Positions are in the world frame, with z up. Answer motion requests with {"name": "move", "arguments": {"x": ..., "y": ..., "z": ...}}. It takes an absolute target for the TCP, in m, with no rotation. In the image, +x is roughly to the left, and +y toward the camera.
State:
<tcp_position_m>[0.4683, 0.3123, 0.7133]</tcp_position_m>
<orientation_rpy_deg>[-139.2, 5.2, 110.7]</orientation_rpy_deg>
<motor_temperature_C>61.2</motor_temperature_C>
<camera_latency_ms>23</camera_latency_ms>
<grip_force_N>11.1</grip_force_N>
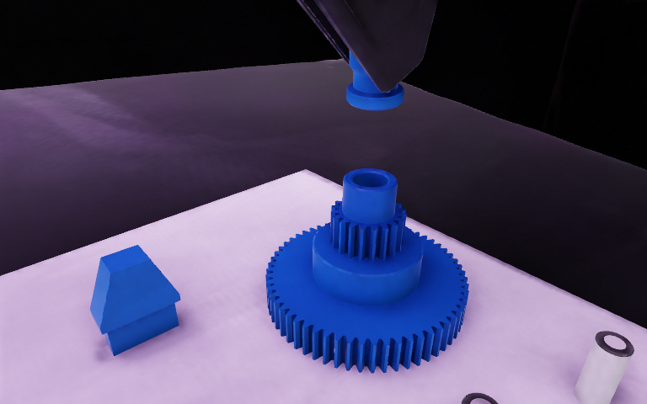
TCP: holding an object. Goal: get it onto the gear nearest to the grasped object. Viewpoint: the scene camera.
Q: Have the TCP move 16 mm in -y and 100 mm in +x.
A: {"name": "move", "arguments": {"x": 0.5683, "y": 0.2963, "z": 0.7133}}

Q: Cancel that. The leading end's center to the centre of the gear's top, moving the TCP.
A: {"name": "move", "arguments": {"x": 0.4681, "y": 0.3123, "z": 0.6911}}
